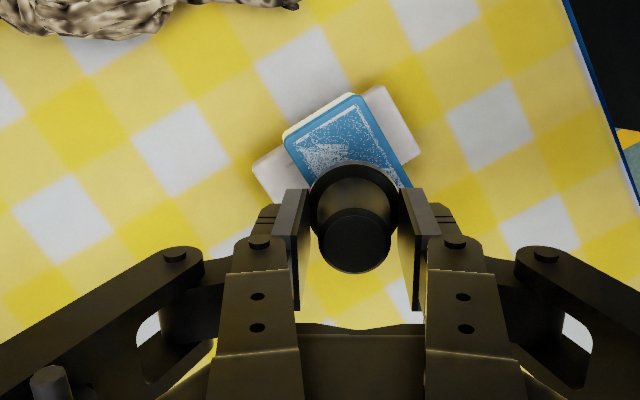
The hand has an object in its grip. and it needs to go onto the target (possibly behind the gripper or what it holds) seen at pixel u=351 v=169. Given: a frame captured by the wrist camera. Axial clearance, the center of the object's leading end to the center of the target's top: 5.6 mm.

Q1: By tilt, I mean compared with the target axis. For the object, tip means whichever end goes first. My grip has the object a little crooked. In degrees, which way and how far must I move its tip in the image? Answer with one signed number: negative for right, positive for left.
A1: 9°
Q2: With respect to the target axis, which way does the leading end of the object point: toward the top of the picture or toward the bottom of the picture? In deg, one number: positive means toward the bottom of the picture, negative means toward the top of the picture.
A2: -4
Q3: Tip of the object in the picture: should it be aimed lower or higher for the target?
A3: lower
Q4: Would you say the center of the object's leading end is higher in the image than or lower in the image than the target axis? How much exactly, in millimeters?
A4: 10.7 mm lower
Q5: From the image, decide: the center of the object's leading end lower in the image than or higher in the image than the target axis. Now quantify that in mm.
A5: 10.7 mm lower
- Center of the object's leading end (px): [353, 203]
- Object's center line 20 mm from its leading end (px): [354, 226]
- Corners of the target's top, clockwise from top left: [279, 140], [359, 90], [419, 196], [344, 242]
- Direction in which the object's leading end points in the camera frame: [0.05, -0.33, 0.94]
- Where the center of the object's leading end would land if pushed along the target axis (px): [350, 199]
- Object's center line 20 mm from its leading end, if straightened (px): [364, 221]
